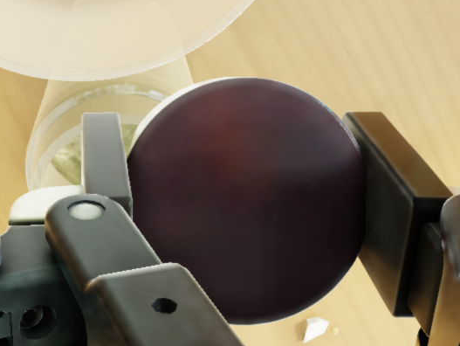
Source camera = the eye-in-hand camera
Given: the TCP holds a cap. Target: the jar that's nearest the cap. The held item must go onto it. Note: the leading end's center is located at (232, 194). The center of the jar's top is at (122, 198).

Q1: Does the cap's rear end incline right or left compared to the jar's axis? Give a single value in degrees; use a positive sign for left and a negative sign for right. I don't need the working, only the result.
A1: -5
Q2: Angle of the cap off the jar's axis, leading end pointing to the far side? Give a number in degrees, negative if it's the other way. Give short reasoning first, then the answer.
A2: Leading end at (232, 194)
10 mm back along its center line: (243, 201)
If it were straight, that would be at (241, 221)
The difference has a component of 17.5 px to the near side
At about 4.81 px/mm, that's 17.5 / 4.81 = 3.6 mm
Its rear end leans asin(3.6 / 10) = 21° that way, so its leading end points to the far side
So: 21
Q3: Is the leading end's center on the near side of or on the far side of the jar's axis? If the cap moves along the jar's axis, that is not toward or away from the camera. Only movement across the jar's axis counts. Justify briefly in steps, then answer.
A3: Leading end at (232, 194), jar at (122, 198)
Gap along the axis ≈ 12.1 mm
Pushed straight on, it lands at (223, 164)
Its miss has a component of 15.5 px to the near side
Scale that way ≈ 4.29 px/mm
Offset = 15.5 / 4.29 = 3.6 mm
So: near side
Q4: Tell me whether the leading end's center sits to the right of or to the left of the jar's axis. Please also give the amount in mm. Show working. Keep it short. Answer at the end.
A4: Leading end at (232, 194), jar at (122, 198)
Gap along the axis ≈ 12.1 mm
Pushed straight on, it lands at (223, 164)
Its miss has a component of 105.4 px right
Scale that way ≈ 4.95 px/mm
Offset = 105.4 / 4.95 = 21.3 mm
So: 21.3 mm right
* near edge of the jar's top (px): (103, 115)
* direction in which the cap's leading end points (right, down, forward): [0.03, -0.07, 1.00]
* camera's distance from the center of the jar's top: 17.8 cm
